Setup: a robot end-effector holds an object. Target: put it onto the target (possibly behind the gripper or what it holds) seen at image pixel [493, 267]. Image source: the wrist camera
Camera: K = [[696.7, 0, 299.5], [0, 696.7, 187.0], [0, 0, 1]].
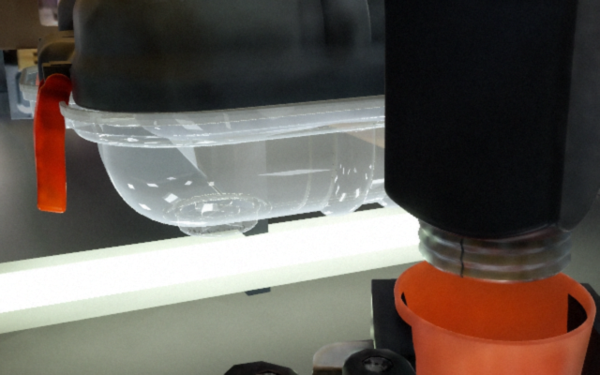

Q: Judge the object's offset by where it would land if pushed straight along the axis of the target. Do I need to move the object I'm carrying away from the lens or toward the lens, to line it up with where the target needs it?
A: I need to move it away from the lens.
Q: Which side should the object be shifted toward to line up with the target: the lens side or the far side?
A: the far side
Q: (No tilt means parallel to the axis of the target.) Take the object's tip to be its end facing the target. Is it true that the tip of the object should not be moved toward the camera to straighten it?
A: Yes
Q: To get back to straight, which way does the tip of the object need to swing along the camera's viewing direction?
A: Away from the camera
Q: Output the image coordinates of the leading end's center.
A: (492, 290)
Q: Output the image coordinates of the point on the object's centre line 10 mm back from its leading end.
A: (489, 333)
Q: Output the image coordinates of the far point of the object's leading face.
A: (493, 252)
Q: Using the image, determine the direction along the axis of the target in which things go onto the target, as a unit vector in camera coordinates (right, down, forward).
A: [-0.03, -0.96, -0.27]
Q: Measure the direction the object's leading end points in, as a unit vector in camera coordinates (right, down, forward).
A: [-0.03, -0.95, -0.30]
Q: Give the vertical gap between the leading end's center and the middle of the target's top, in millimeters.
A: 4.0
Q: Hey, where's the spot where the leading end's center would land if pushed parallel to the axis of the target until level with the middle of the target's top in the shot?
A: (492, 272)
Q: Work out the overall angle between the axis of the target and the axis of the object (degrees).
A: 2.2
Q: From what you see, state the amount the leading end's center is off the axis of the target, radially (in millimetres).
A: 3.1
